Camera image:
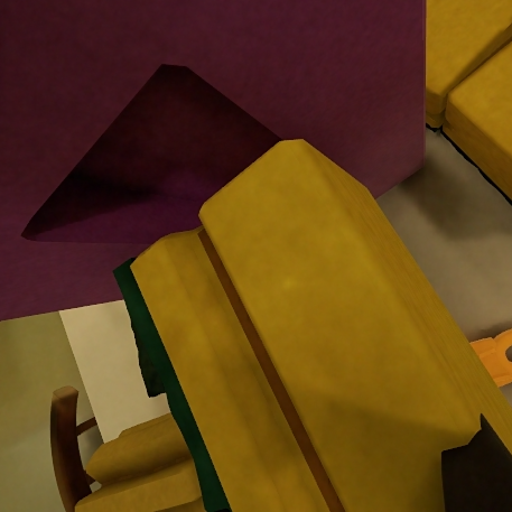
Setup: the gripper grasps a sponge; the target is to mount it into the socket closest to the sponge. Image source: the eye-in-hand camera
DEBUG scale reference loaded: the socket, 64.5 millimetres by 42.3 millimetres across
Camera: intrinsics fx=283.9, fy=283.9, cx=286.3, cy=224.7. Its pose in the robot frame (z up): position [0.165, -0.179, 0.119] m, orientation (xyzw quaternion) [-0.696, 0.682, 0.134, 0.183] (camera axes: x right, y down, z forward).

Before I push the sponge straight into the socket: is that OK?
No. Tilt the sponge's back end 5 deg to the near side, pivoting on its leading end. Shift the sponge 10 mm left and 3 mm to the near side. Then slide it straight in.

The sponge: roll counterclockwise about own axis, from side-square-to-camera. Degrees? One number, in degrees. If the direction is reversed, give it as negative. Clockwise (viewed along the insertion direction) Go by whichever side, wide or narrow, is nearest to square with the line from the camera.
22

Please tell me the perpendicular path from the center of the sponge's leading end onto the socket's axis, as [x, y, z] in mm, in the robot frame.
[-4.1, 6.0, 7.3]

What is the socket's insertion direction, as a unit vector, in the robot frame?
[0.82, 0.57, 0.00]

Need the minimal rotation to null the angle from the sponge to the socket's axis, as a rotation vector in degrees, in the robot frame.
[-2, 3, 2]

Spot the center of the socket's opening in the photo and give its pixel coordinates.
[220, 197]

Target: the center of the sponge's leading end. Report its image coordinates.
[273, 214]

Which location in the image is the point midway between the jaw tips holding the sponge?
[374, 458]

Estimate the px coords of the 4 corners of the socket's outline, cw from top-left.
[168, 52], [329, 175], [237, 245], [11, 242]

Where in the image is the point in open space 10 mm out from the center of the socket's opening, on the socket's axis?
[237, 231]

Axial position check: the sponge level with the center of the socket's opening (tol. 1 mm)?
no

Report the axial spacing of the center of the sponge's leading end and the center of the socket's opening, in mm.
9 mm

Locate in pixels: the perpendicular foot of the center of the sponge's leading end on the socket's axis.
[236, 228]

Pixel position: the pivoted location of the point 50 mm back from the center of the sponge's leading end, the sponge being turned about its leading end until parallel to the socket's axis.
[390, 417]

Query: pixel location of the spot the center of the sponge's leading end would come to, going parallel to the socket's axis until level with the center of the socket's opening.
[257, 185]
